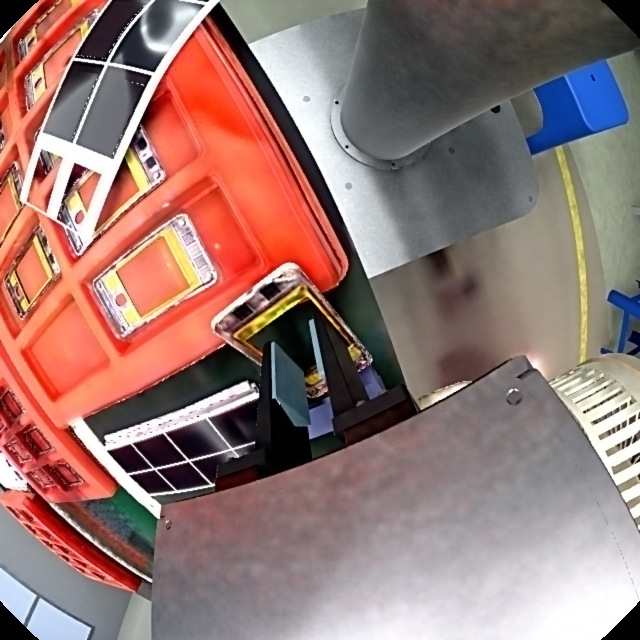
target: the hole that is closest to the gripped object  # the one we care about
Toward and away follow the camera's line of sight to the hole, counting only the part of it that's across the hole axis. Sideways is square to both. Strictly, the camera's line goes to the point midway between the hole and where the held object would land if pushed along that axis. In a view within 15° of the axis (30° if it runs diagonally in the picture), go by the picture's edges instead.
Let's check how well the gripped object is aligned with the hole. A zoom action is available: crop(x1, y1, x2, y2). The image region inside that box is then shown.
crop(160, 200, 440, 480)
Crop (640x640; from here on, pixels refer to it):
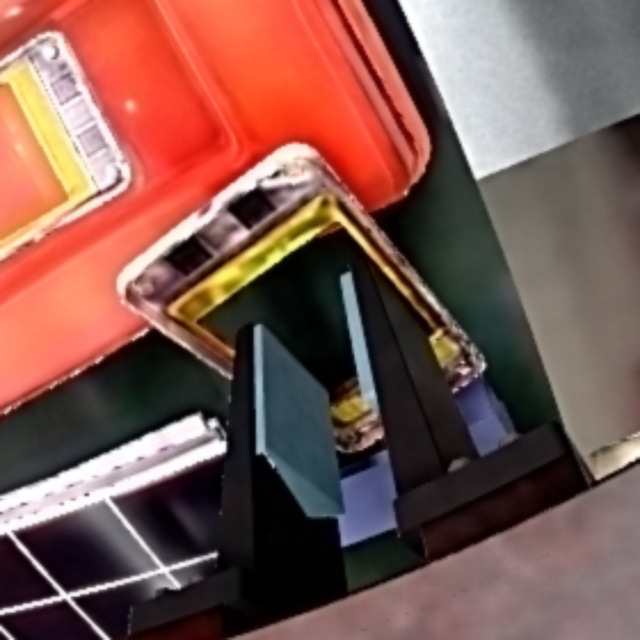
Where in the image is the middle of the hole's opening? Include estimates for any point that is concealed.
x=363, y=445
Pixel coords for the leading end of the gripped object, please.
x=416, y=408
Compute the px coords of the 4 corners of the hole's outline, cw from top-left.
x=288, y=464, x=438, y=400, x=446, y=423, x=291, y=488
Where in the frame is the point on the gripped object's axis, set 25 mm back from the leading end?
x=375, y=372
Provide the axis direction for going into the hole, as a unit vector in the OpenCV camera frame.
[0.42, 0.61, 0.67]
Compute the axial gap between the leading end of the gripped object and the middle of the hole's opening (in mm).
10.0
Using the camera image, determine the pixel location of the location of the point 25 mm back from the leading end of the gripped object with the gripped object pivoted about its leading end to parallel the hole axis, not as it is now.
x=381, y=363
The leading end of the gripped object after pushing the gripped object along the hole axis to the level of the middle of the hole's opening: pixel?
x=428, y=423
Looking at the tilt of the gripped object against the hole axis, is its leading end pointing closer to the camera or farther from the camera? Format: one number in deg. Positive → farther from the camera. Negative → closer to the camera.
2
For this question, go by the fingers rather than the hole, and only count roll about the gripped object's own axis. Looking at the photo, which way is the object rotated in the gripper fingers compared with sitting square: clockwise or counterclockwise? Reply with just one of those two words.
counterclockwise
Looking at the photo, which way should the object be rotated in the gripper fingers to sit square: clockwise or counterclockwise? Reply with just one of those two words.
clockwise
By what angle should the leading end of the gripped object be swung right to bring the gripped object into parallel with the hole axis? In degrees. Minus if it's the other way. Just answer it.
-6
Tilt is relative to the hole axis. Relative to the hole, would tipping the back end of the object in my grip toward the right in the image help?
Yes
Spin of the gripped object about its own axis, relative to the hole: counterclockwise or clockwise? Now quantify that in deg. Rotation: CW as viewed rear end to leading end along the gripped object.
7 degrees counterclockwise
